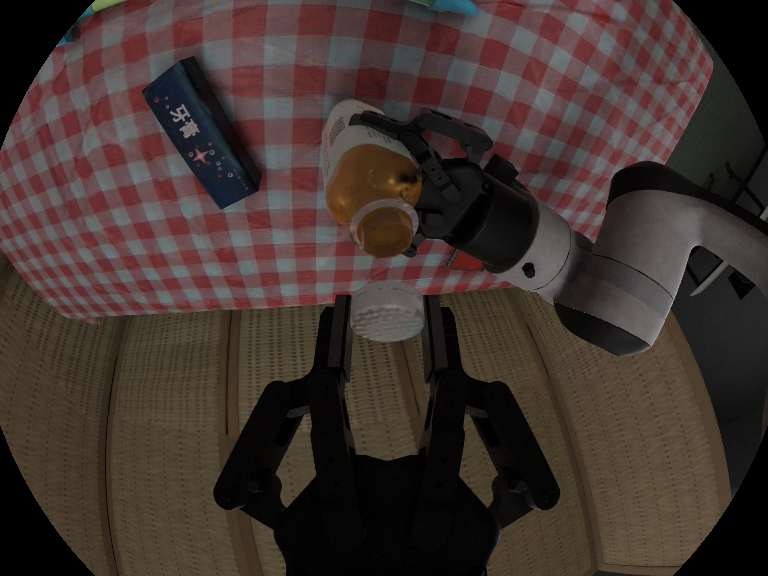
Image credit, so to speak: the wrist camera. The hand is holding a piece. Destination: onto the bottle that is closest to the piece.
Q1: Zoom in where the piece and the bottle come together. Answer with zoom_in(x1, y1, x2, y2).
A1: zoom_in(250, 180, 430, 360)
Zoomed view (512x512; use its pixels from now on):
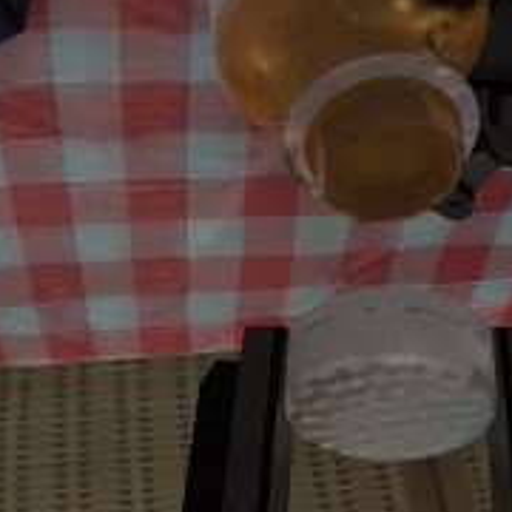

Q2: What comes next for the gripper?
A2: Swing the piece's rear end 10.9° right and 3.1° away from the camera, pivoting on its leading end. Shift the piece 8.7 mm right and 2.1 mm toward the camera. Then push it straight on.

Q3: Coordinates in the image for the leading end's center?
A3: (390, 349)

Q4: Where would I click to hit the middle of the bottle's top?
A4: (393, 174)

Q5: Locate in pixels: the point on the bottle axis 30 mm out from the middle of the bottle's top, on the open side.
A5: (427, 293)

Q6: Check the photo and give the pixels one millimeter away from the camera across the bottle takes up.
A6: 3.5

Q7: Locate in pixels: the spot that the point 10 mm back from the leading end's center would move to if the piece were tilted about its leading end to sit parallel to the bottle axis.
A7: (402, 398)

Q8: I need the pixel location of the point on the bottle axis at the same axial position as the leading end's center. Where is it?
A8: (438, 330)

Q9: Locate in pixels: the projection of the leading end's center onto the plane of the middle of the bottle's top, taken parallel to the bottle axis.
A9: (353, 192)

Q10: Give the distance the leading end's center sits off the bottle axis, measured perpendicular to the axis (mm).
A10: 9.0 mm
